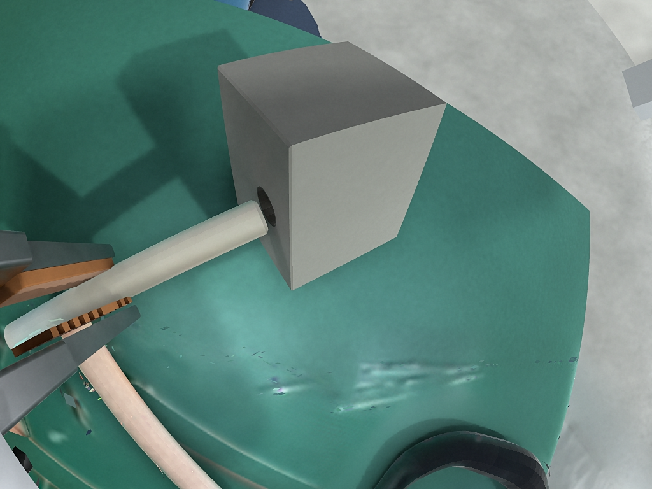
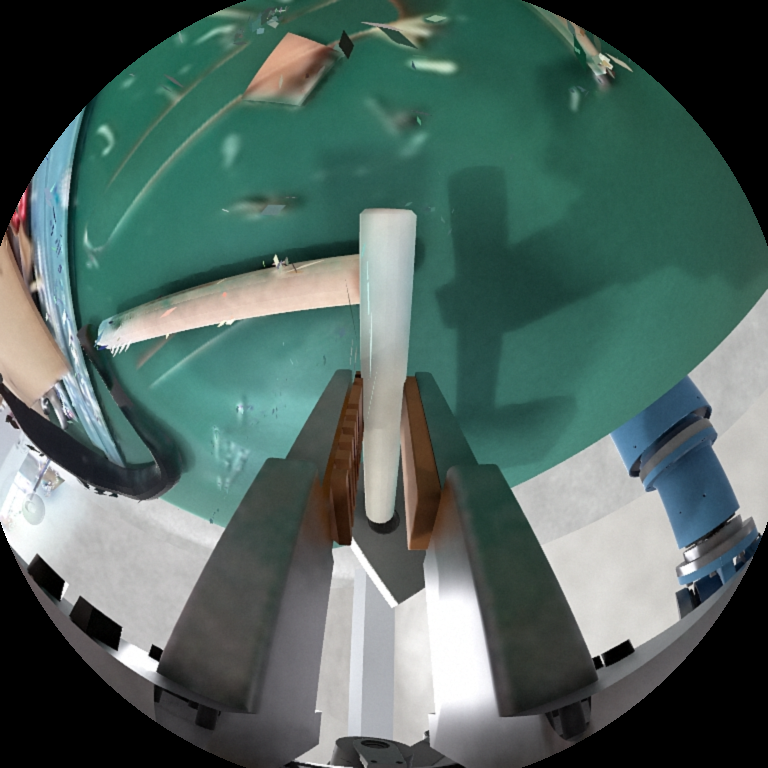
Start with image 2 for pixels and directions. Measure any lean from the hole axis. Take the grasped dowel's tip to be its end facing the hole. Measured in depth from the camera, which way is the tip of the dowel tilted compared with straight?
Toward the camera

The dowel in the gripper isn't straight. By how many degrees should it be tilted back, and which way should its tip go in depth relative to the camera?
9.5°, tip away from the camera

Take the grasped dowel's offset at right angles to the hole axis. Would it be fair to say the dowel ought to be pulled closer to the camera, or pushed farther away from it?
pulled

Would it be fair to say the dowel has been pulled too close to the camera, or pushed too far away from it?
pushed

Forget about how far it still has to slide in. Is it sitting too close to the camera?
No

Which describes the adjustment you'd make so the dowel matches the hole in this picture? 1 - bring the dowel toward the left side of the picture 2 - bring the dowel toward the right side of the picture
2
